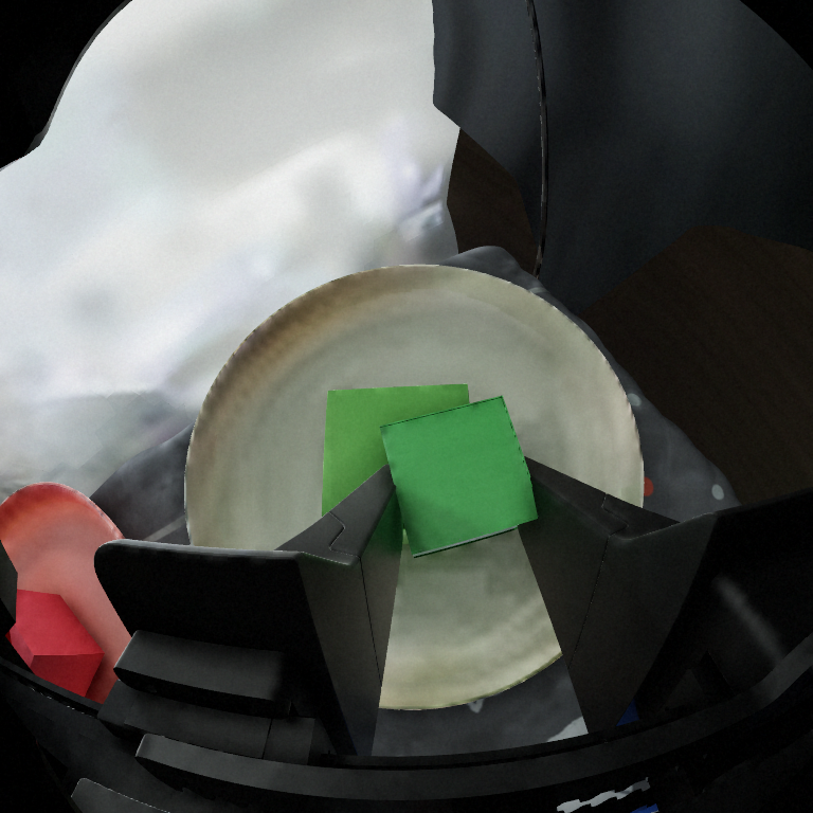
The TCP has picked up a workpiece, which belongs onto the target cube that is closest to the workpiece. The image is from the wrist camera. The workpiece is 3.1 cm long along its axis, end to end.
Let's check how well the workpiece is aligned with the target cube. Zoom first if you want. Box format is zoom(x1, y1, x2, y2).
zoom(210, 240, 670, 700)
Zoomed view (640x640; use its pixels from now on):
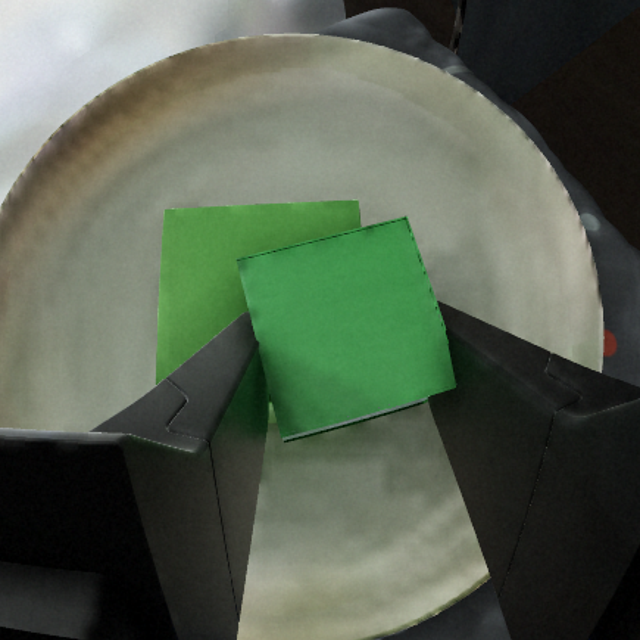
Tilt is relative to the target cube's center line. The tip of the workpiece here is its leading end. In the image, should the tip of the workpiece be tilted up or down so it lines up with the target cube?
down
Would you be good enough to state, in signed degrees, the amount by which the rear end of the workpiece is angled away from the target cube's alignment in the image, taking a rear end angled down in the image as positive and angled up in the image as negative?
+2°
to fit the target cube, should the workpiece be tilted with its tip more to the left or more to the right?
right
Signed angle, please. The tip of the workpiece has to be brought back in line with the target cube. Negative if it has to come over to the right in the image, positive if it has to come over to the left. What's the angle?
-3°
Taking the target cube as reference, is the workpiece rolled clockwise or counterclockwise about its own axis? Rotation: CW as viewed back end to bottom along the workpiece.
Counterclockwise
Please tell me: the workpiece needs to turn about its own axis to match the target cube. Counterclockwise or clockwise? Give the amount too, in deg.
13 degrees clockwise
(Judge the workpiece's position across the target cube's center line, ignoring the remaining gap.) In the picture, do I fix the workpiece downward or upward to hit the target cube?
Fix it upward in the picture.
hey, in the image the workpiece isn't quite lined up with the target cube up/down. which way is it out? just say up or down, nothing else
down
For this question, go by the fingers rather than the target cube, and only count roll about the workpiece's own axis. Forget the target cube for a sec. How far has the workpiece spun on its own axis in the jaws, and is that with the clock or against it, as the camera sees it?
12 degrees against the clock
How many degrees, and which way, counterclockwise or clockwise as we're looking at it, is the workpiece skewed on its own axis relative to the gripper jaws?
12 degrees counterclockwise
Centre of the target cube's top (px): [260, 298]
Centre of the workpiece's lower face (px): [336, 355]
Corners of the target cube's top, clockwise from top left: [164, 208], [359, 198], [373, 399], [153, 404]
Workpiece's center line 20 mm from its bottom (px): [344, 335]
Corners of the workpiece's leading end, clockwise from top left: [249, 305], [383, 271], [425, 403], [284, 443]
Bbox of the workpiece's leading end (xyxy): [249, 271, 425, 443]
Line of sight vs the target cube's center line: 19 degrees
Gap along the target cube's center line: 5.4 mm
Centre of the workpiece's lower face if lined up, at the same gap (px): [258, 290]
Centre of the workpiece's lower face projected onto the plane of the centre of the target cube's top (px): [335, 359]
